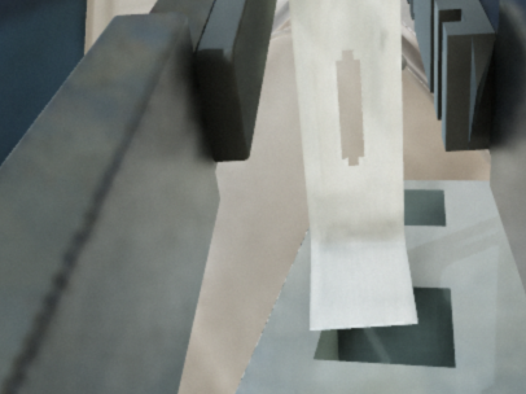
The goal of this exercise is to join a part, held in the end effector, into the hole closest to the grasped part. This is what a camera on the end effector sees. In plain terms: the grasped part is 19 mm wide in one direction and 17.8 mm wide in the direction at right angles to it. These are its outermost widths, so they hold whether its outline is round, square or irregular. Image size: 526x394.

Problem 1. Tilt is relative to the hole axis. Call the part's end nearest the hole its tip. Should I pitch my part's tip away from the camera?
No.

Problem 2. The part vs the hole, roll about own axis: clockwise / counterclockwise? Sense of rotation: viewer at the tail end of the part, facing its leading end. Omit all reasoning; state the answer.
Counterclockwise

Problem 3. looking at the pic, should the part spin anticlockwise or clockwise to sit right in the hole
clockwise

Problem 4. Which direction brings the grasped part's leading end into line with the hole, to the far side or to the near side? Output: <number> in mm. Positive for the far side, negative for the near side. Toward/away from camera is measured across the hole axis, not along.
0

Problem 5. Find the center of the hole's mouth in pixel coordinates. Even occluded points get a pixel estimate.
x=387, y=320

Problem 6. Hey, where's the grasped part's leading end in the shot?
x=360, y=279

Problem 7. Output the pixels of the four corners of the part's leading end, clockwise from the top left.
x=311, y=242, x=403, y=236, x=417, y=323, x=310, y=330

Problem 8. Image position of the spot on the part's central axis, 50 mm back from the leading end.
x=348, y=55

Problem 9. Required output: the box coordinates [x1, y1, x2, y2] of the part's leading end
[310, 236, 417, 330]

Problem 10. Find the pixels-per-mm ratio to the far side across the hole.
3.4

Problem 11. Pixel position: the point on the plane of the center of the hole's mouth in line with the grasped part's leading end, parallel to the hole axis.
x=362, y=320
